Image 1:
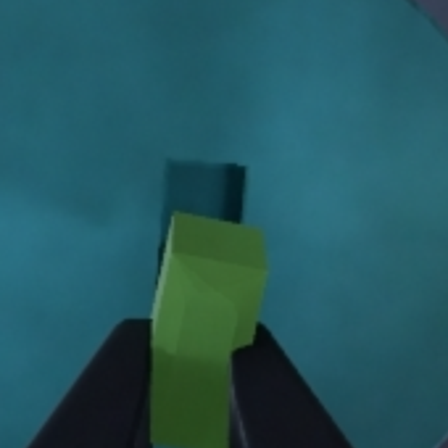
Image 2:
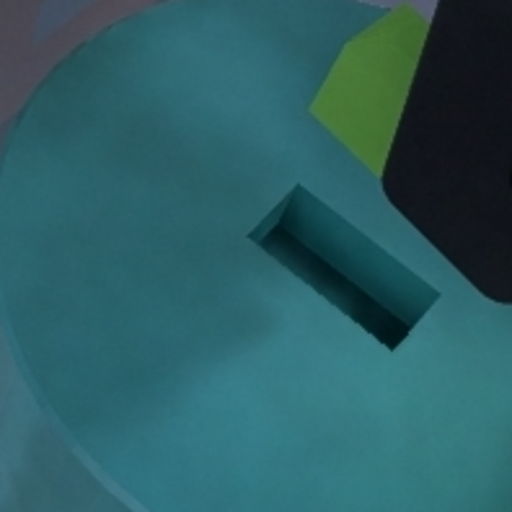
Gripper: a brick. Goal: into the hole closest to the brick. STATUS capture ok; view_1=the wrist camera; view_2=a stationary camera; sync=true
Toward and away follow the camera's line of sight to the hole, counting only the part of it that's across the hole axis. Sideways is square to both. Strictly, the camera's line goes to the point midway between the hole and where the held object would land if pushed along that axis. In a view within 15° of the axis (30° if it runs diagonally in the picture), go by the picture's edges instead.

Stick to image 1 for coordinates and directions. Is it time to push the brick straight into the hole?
No. Twist the brick 7° anticlockwise, as seen from its rear end. Then push it straight in.
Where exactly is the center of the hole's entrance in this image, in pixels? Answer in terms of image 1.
(201, 242)
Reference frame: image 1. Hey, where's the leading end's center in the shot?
(199, 306)
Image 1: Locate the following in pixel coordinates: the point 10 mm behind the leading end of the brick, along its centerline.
(199, 358)
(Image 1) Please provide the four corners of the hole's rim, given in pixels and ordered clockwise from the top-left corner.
(165, 159), (249, 165), (236, 325), (152, 318)
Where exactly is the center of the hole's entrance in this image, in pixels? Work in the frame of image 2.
(344, 265)
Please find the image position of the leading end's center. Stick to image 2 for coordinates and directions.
(405, 153)
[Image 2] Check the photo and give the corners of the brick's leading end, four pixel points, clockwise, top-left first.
(308, 110), (366, 68), (501, 196), (445, 242)
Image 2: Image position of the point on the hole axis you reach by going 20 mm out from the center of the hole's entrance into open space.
(417, 139)
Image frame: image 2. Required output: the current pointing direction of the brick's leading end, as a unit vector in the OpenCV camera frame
[-0.25, 0.60, 0.76]
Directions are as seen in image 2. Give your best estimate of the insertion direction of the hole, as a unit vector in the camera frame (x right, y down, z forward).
[-0.23, 0.61, 0.76]
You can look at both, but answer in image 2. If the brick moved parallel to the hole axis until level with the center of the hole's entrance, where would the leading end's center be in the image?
(340, 263)
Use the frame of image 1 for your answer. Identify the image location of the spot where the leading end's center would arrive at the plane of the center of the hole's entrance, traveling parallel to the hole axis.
(200, 239)
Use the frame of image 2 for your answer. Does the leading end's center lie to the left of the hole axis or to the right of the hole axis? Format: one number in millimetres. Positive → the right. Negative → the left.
0
